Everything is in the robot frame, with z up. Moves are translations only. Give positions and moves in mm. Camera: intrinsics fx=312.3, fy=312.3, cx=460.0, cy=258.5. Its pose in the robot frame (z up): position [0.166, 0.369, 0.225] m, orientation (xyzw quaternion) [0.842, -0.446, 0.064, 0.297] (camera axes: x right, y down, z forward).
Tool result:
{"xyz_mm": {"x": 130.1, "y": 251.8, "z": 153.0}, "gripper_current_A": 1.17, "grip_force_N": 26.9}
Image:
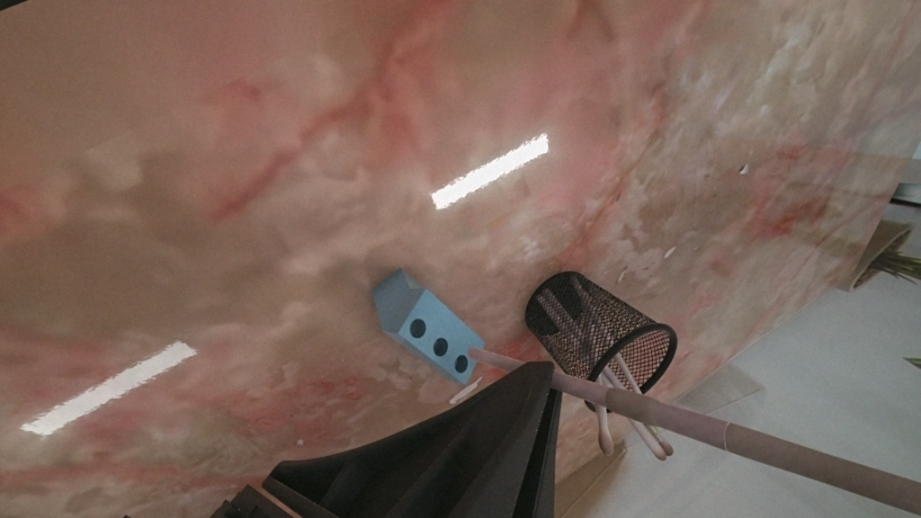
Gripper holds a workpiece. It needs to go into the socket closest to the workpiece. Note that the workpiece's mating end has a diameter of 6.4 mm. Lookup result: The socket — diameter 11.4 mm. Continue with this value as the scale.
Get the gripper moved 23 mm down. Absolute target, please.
{"x": 130.1, "y": 251.8, "z": 130.0}

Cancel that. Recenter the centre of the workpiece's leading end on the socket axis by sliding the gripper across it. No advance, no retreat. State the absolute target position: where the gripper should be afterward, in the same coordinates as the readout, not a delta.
{"x": 130.5, "y": 247.5, "z": 152.7}

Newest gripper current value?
1.17 A
